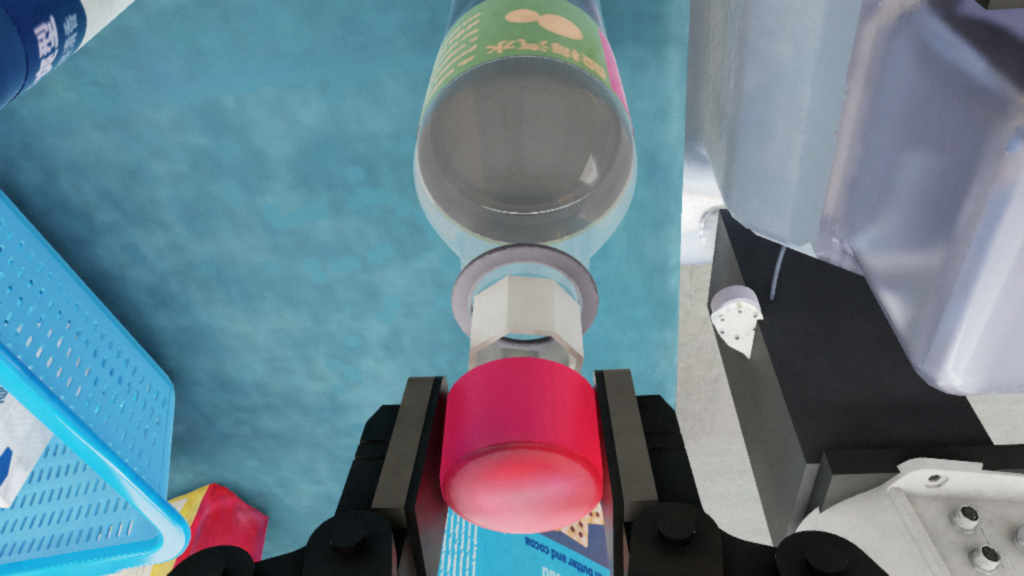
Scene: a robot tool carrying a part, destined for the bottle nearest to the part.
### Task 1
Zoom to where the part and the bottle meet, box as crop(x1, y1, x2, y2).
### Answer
crop(370, 286, 660, 576)
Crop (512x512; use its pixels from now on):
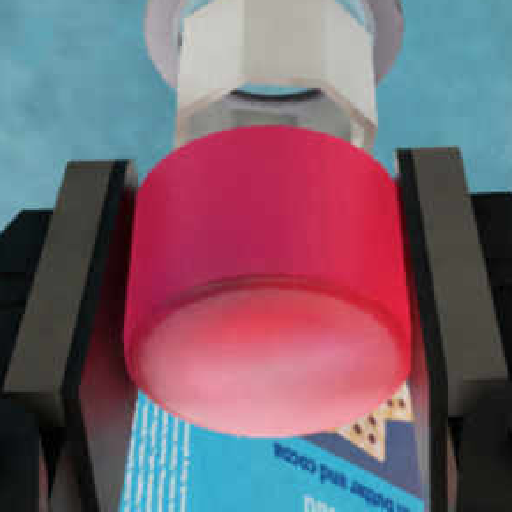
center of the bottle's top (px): (273, 148)
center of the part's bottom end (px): (268, 217)
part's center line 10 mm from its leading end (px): (268, 291)
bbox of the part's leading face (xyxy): [134, 125, 402, 298]
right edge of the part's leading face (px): (402, 217)
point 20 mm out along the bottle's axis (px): (273, 289)
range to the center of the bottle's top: 15.4 cm
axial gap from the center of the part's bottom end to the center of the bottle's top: 0.0082 m
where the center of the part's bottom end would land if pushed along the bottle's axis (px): (268, 163)
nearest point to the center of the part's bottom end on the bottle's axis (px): (273, 203)

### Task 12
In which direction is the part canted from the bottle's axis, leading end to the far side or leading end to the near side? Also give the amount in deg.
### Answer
1 degree to the near side

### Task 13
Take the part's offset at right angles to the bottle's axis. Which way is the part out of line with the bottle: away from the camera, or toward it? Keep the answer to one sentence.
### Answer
It is out of line away from the camera.

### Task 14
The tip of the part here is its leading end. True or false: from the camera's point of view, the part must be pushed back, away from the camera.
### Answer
False

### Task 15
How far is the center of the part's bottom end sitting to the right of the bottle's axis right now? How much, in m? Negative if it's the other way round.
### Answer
-0.0006
